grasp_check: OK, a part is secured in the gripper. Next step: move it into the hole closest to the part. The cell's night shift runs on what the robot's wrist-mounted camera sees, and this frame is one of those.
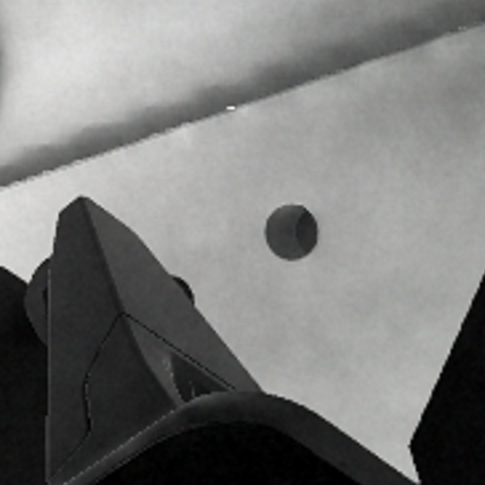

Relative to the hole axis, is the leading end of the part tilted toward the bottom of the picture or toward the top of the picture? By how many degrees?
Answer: Can't tell exactly from this view: somewhere between 24.0 degrees up and 11.0 degrees down. A closer look or another angle would help.
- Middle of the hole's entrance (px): (291, 232)
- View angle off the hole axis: 21.0 degrees
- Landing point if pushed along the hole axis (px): (258, 292)
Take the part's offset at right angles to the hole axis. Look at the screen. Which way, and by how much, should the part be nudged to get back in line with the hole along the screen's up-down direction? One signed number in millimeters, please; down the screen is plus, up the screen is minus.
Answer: -10 mm
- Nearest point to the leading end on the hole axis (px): (205, 232)
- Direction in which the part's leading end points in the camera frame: [0.50, 0.09, 0.86]
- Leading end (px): (169, 302)
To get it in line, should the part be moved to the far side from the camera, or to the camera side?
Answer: To the camera side, 6 mm.
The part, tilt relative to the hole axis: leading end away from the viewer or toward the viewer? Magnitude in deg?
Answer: Can't tell exactly from this view: probably between 23.0 degrees toward and 12.0 degrees away. I'd look again from closer, or from another side.
